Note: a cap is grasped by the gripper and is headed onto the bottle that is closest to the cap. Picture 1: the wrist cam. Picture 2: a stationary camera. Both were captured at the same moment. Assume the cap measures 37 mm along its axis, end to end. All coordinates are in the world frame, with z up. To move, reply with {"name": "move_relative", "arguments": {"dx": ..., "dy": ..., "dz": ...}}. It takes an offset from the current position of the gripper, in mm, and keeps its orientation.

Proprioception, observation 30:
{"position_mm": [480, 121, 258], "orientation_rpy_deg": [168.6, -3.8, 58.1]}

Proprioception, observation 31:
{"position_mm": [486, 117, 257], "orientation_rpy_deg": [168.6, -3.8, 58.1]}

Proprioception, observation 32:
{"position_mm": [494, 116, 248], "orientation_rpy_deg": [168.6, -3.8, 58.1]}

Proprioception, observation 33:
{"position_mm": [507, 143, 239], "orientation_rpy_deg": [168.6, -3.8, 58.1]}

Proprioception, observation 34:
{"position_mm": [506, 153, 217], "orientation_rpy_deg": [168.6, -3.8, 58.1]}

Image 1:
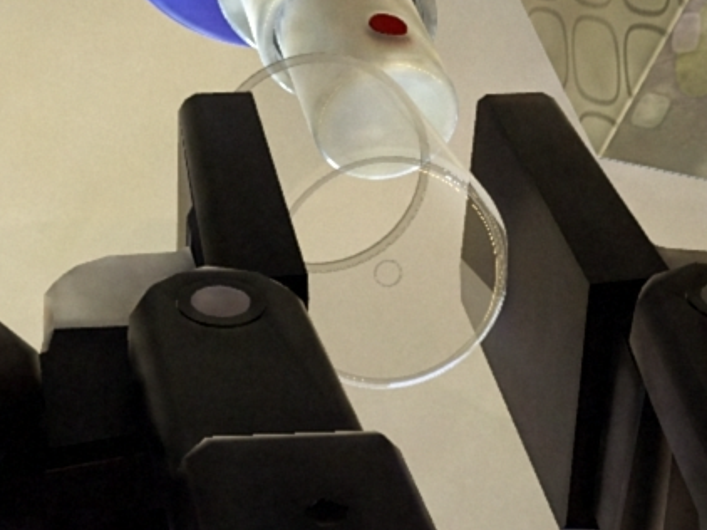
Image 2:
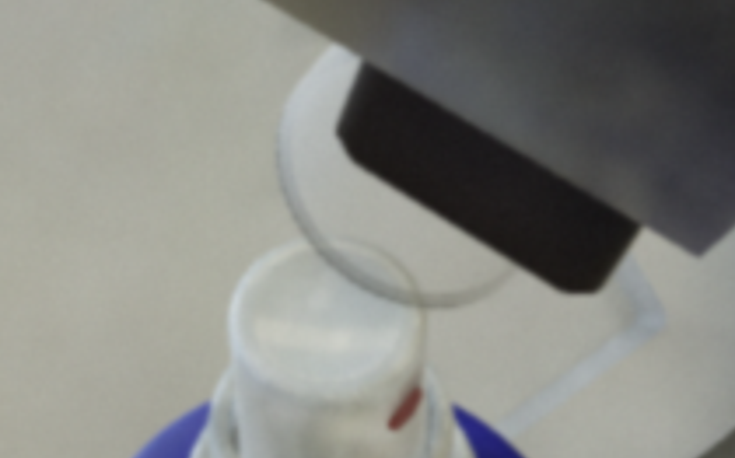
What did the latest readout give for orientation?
[168.6, -3.8, 58.1]

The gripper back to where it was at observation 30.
{"name": "move_relative", "arguments": {"dx": -26, "dy": -32, "dz": 41}}

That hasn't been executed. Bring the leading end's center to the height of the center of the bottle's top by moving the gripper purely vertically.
{"name": "move_relative", "arguments": {"dx": 0, "dy": 0, "dz": -9}}

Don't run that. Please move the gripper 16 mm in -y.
{"name": "move_relative", "arguments": {"dx": 0, "dy": -16, "dz": 0}}
